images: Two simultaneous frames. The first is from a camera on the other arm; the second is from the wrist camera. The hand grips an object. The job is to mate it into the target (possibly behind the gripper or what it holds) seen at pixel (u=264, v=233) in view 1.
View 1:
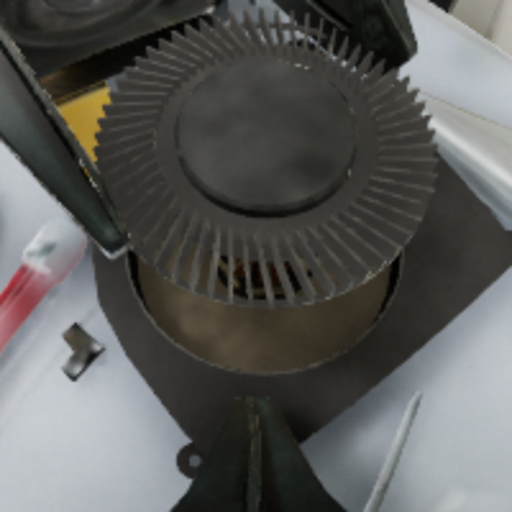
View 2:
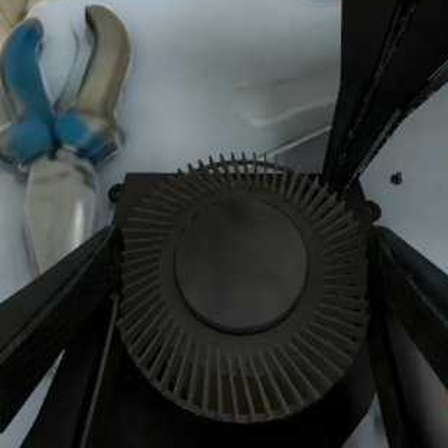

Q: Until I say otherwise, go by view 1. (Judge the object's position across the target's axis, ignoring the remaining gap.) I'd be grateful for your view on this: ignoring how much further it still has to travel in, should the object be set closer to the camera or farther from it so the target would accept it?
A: closer

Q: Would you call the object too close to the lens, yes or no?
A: No

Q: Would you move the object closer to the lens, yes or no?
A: Yes

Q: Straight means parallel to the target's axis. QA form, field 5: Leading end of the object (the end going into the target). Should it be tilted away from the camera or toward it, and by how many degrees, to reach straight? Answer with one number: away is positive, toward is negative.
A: -2°

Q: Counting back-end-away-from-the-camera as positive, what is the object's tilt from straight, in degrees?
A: -2 degrees
